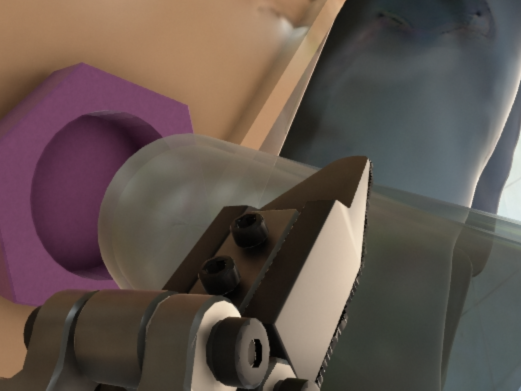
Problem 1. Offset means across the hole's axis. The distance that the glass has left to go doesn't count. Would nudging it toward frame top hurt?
No

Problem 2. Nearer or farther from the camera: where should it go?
nearer

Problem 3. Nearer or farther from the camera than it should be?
farther

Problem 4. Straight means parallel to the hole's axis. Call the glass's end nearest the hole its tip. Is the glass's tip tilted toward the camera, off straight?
No.

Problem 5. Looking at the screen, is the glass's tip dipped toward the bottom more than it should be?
No

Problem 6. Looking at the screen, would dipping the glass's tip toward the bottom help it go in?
Yes

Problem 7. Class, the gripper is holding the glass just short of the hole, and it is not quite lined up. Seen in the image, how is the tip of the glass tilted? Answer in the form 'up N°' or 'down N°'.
up 13°
